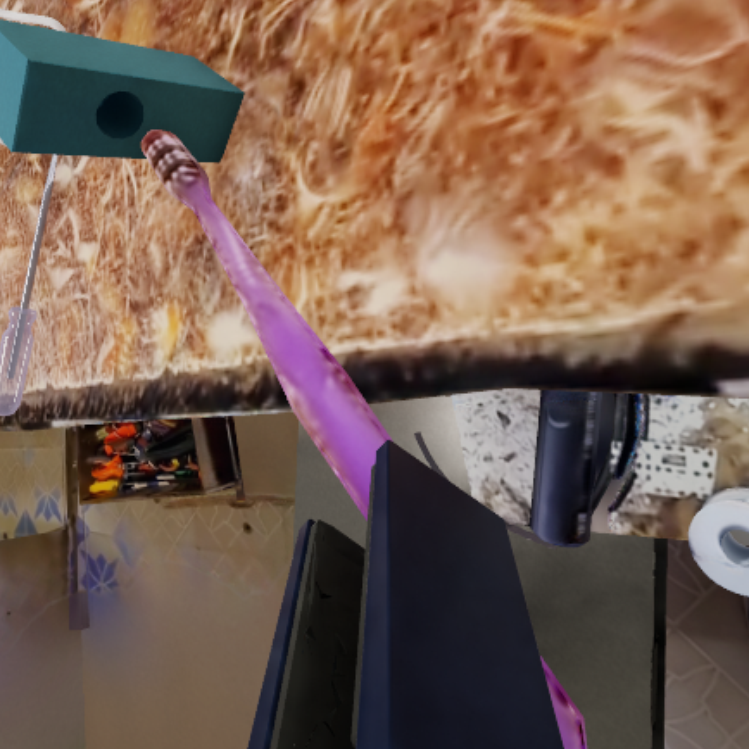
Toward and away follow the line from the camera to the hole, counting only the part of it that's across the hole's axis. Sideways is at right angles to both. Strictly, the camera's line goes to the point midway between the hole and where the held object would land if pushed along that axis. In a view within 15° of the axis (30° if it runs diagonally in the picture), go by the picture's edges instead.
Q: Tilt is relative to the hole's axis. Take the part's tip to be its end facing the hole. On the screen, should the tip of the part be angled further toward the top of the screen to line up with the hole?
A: No
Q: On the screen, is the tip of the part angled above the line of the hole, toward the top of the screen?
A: Yes
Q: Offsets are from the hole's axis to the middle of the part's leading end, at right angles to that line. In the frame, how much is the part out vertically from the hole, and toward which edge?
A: 2.7 mm, toward the top edge
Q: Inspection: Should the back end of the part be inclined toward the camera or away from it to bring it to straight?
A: The back end should be inclined 2.8° away from the camera.
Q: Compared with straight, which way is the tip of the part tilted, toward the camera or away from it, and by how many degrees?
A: Away from the camera, 2.8°
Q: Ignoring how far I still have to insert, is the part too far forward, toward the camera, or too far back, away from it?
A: It's too far forward.
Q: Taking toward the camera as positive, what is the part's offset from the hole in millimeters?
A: 2.6 mm
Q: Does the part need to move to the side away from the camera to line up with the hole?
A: Yes
